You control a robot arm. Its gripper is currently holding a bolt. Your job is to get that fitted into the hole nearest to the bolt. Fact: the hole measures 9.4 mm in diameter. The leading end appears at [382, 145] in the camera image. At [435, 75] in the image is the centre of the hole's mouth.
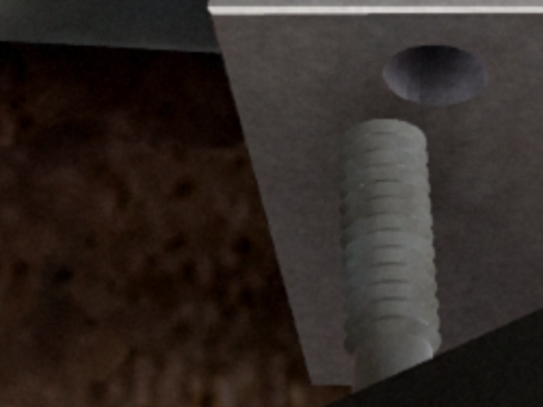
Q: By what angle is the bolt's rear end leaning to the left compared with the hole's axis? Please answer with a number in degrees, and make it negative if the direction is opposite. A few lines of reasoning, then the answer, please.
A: Leading end at [382, 145]
20 mm back along its center line: [392, 352]
If it were straight, that would be at [366, 357]
The difference has a component of 25.6 px to the right
At about 12.6 px/mm, that's 25.6 / 12.6 = 2.0 mm
Its rear end leans asin(2.0 / 20) = 6° that way, so its leading end points to the left
=> -6

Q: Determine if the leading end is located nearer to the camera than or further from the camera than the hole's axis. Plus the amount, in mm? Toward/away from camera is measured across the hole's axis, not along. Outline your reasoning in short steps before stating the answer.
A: Leading end at [382, 145], hole at [435, 75]
Gap along the axis ≈ 7.9 mm
Pushed straight in, it lands at [387, 71]
Its miss has a component of 1.9 px nearer to the camera
Scale that way ≈ 6.4 px/mm
Offset = 1.9 / 6.4 = 0.3 mm
=> Nearer, 0.3 mm

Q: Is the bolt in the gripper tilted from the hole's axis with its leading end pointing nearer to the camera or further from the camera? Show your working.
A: If it were straight, the bolt would be seen about 57° from end-on
It's seen about 55° from end-on
Its rear end leans 57 - 55 = 2° nearer to the camera, so its leading end points further from the camera
=> Further

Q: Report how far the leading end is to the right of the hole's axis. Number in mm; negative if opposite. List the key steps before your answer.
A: Leading end at [382, 145], hole at [435, 75]
Gap along the axis ≈ 7.9 mm
Pushed straight in, it lands at [387, 71]
Its miss has a component of 48.6 px to the left
Scale that way ≈ 11.09 px/mm
Offset = 48.6 / 11.09 = 4.4 mm
=> -4.4
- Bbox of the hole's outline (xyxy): [383, 44, 488, 105]
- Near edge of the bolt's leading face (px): [383, 118]
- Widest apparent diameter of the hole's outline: 105 px
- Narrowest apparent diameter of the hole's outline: 61 px
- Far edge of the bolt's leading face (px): [381, 170]
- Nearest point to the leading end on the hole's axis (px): [432, 149]
